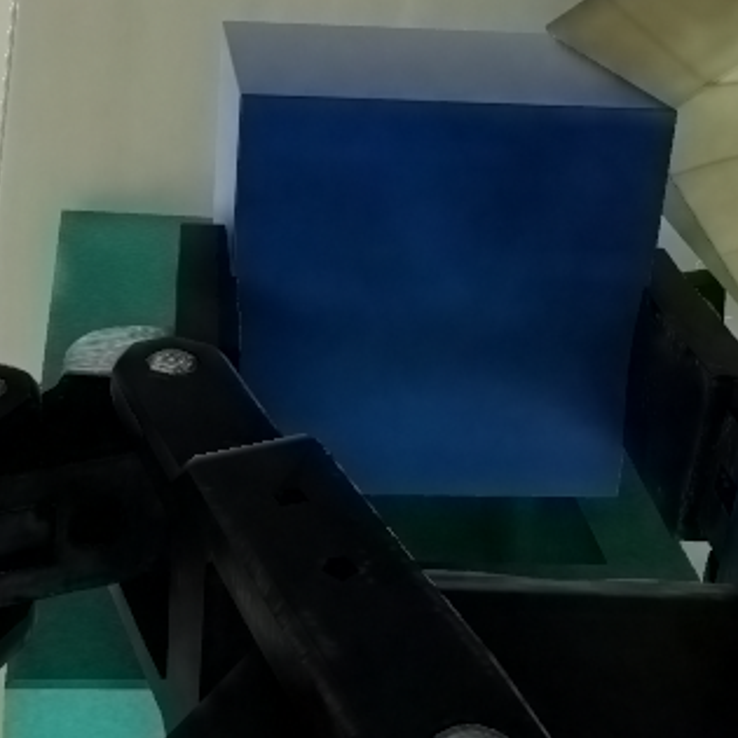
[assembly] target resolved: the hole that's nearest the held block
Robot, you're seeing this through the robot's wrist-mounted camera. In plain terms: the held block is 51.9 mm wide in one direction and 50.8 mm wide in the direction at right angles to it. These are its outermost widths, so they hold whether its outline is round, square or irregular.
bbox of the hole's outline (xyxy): [195, 337, 608, 564]
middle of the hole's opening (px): (379, 438)
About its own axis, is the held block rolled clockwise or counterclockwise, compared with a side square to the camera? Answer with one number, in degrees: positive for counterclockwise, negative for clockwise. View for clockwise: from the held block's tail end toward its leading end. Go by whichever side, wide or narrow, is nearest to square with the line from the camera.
12
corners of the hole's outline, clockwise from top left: (195, 337), (503, 349), (608, 564), (212, 557)
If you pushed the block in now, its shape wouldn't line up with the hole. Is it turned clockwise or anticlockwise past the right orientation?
It's turned clockwise past it.
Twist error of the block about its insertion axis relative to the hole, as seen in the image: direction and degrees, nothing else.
clockwise 2°
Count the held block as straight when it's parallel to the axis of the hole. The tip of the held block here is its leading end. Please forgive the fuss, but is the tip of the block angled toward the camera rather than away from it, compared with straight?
Yes
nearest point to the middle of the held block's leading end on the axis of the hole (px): (385, 402)
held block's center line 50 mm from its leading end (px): (418, 73)
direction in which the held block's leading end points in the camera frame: [-0.05, 0.96, 0.29]
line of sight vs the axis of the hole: 54°
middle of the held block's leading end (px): (388, 404)
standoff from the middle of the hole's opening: 6.6 mm
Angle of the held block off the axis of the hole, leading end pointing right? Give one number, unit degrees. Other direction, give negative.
4
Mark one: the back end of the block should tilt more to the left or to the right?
right
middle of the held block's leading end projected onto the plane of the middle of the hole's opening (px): (382, 440)
